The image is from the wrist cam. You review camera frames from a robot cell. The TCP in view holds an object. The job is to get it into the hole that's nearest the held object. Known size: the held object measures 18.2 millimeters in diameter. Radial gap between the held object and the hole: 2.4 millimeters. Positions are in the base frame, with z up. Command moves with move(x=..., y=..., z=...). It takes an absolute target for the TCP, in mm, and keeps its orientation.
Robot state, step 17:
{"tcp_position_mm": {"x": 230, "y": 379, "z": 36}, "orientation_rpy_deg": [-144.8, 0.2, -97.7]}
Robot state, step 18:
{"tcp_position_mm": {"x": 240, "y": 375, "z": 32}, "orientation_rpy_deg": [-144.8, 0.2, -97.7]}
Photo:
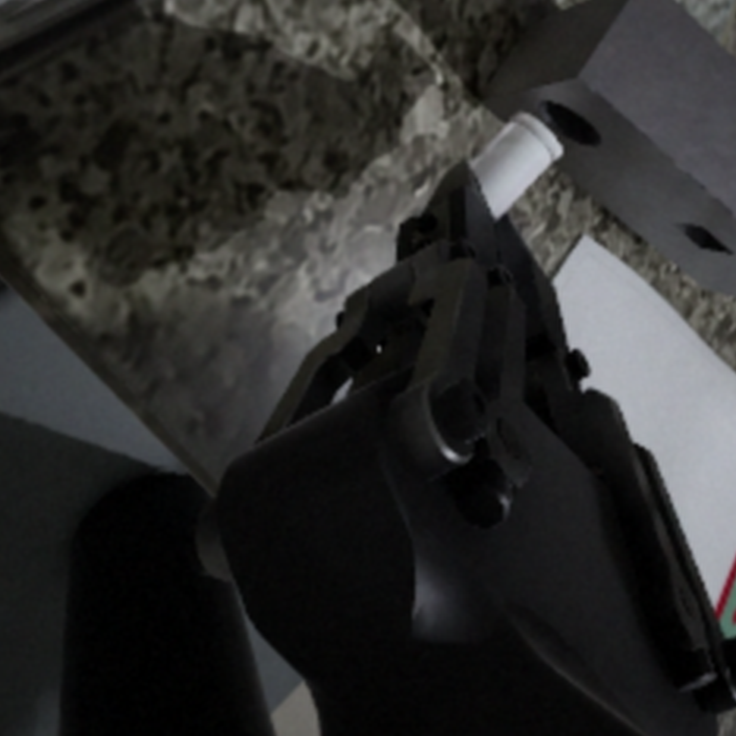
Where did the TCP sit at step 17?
{"x": 230, "y": 379, "z": 36}
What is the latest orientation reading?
[-144.8, 0.2, -97.7]
